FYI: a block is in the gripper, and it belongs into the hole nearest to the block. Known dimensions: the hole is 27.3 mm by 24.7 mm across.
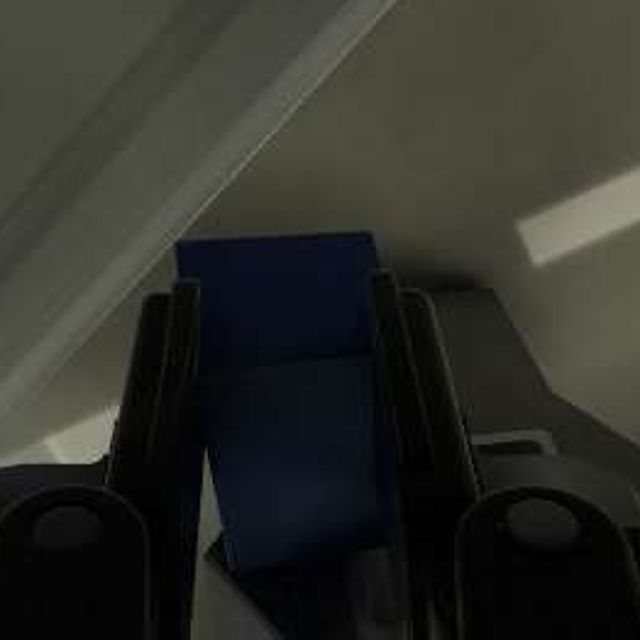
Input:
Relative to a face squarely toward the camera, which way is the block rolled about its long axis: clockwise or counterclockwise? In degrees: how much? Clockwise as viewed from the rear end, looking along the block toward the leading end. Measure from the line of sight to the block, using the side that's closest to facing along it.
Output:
counterclockwise, 6 degrees

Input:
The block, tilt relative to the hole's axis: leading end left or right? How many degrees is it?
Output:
left, 1 degree

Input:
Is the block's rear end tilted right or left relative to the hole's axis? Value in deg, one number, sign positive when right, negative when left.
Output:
1

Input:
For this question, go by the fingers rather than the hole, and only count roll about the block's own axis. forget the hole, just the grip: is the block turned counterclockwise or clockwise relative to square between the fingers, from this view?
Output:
counterclockwise

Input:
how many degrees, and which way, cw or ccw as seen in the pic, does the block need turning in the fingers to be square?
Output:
9° cw

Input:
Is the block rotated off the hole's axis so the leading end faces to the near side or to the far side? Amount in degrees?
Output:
0 degrees

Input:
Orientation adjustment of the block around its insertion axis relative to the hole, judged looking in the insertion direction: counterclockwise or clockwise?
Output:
clockwise

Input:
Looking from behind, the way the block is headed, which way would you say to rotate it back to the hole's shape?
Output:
Clockwise.

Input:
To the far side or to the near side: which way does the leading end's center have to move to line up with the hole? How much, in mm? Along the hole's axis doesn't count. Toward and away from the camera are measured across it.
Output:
near side, 3.8 mm

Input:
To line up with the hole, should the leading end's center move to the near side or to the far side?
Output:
near side

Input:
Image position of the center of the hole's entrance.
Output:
[462, 525]

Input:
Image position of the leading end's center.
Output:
[303, 493]

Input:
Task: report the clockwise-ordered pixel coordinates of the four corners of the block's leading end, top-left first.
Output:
[208, 441], [363, 419], [411, 553], [229, 580]

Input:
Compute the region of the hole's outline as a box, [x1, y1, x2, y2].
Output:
[344, 440, 583, 625]

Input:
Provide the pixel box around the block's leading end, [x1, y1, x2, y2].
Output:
[208, 419, 411, 580]

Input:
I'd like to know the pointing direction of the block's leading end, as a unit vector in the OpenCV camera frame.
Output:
[0.10, 0.92, 0.38]

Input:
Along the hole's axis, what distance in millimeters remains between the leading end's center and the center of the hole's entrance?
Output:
2.5 mm

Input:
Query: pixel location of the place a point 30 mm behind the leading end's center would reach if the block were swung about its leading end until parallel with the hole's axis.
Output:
[278, 276]

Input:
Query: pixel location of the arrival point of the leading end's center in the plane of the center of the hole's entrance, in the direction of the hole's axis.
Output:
[305, 509]
